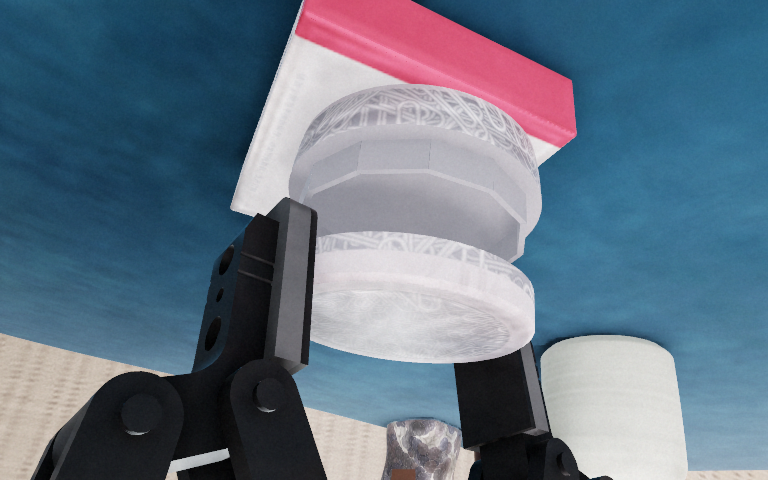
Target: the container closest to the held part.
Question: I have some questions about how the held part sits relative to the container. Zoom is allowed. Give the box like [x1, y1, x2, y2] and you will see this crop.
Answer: [260, 70, 670, 480]
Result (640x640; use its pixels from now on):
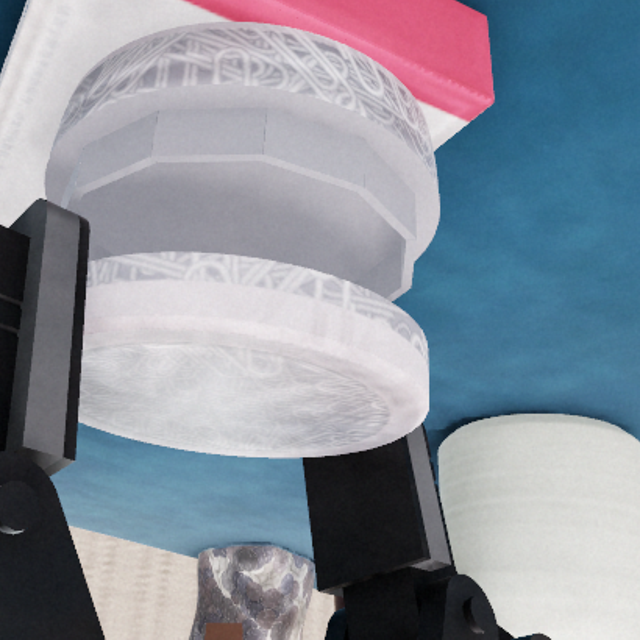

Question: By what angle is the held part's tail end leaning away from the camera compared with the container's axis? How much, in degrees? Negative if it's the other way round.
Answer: +3

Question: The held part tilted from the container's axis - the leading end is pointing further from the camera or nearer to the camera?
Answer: Nearer

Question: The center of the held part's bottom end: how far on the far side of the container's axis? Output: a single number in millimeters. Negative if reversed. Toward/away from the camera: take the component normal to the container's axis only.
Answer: +8.1

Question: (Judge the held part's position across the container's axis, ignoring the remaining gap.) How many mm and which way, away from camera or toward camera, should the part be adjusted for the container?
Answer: 8.1 mm toward the camera.

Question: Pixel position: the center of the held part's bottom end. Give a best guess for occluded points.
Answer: (222, 345)

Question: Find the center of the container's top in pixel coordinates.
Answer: (233, 263)

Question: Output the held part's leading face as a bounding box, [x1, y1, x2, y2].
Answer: [25, 252, 427, 407]

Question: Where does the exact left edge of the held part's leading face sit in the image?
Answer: (28, 324)

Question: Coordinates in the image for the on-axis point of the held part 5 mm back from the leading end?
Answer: (219, 375)

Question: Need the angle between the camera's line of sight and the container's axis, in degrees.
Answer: 60°

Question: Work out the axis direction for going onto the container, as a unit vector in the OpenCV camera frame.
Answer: [0.11, -0.87, 0.49]

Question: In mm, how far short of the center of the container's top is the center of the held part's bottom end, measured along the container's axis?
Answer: 10.5 mm

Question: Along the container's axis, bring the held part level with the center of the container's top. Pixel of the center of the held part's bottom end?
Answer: (228, 287)
